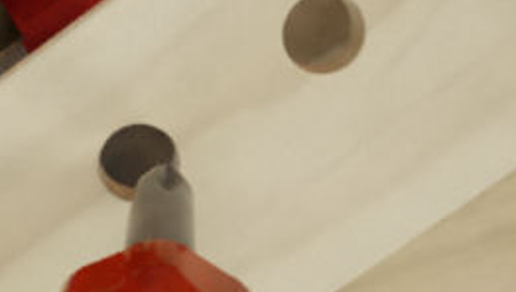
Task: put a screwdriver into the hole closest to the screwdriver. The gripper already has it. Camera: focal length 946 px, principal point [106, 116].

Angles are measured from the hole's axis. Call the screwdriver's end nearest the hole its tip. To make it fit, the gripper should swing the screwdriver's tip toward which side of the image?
Left
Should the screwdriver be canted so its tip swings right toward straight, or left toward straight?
Left
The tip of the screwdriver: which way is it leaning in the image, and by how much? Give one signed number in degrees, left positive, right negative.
-7°
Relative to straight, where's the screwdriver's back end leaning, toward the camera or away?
It's leaning away from the camera.
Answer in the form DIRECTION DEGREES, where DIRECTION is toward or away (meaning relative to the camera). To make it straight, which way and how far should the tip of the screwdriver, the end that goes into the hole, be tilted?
away 3
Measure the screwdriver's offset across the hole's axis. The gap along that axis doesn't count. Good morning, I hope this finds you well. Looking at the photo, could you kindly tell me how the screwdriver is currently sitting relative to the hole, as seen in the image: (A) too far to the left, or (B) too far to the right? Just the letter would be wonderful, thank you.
B
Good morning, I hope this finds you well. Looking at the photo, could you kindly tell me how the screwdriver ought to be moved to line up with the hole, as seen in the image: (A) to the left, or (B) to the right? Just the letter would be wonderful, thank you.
A
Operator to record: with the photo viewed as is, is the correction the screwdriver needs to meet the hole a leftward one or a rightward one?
Leftward
